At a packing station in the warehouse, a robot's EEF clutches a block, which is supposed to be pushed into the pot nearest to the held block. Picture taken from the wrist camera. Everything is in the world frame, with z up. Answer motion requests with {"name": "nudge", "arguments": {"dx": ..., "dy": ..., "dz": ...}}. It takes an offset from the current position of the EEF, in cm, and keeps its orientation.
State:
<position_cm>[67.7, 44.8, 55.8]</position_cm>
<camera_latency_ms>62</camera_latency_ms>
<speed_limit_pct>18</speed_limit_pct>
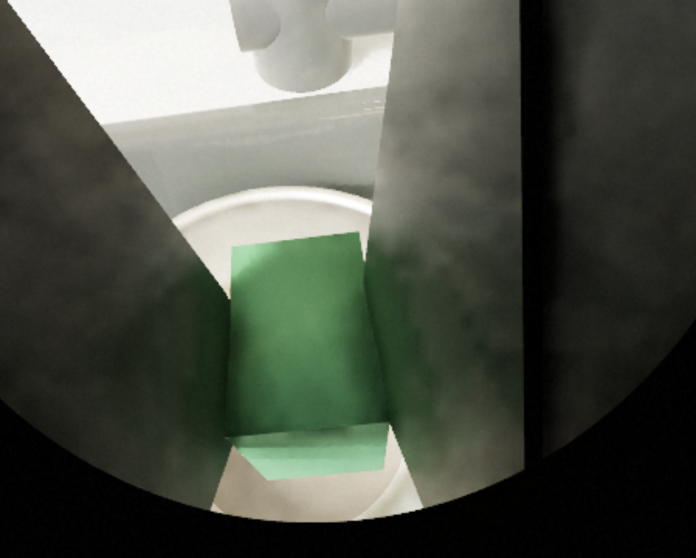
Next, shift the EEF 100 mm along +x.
{"name": "nudge", "arguments": {"dx": 10.0, "dy": 0.0, "dz": 0.0}}
